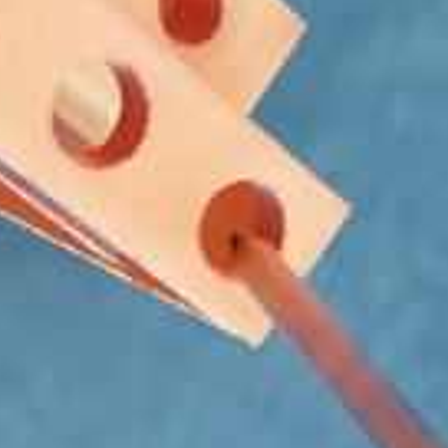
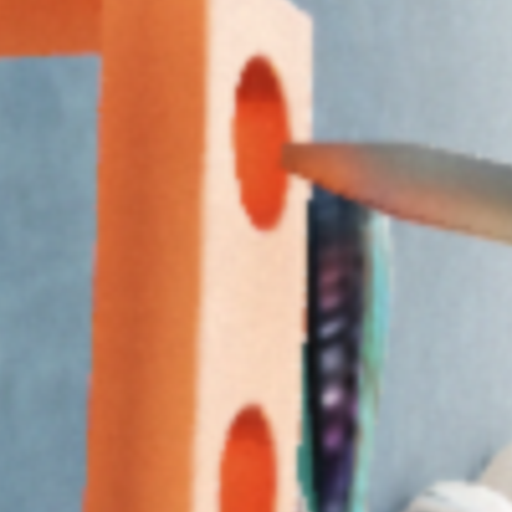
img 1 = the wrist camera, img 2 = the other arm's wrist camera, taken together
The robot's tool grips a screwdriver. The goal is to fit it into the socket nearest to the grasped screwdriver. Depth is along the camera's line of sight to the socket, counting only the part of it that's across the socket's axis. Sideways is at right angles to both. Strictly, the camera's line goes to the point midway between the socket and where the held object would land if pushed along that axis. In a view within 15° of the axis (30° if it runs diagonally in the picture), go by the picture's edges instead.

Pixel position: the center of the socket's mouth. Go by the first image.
(243, 230)
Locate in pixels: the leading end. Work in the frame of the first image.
(236, 240)
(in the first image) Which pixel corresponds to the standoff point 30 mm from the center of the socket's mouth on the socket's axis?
(372, 285)
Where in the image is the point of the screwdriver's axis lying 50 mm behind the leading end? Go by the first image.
(358, 385)
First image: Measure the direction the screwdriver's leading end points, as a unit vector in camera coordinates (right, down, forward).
[-0.31, -0.45, 0.84]
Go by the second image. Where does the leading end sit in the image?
(281, 155)
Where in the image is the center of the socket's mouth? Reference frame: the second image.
(264, 143)
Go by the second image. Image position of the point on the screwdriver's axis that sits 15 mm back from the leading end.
(488, 199)
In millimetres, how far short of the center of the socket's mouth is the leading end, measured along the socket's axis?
1 mm
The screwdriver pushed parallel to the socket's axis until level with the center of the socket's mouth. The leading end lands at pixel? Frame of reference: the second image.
(271, 155)
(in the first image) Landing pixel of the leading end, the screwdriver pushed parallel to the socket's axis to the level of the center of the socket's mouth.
(233, 239)
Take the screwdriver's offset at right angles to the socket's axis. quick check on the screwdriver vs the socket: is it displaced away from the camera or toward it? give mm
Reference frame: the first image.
toward the camera, 1 mm
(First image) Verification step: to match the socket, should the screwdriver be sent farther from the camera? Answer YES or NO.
YES
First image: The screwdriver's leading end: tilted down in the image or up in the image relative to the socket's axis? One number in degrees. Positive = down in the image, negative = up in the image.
-10
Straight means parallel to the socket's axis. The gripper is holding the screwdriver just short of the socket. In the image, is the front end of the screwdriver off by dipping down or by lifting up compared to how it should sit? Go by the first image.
up
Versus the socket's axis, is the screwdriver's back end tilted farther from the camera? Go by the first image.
no
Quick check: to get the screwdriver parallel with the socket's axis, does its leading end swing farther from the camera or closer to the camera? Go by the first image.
closer
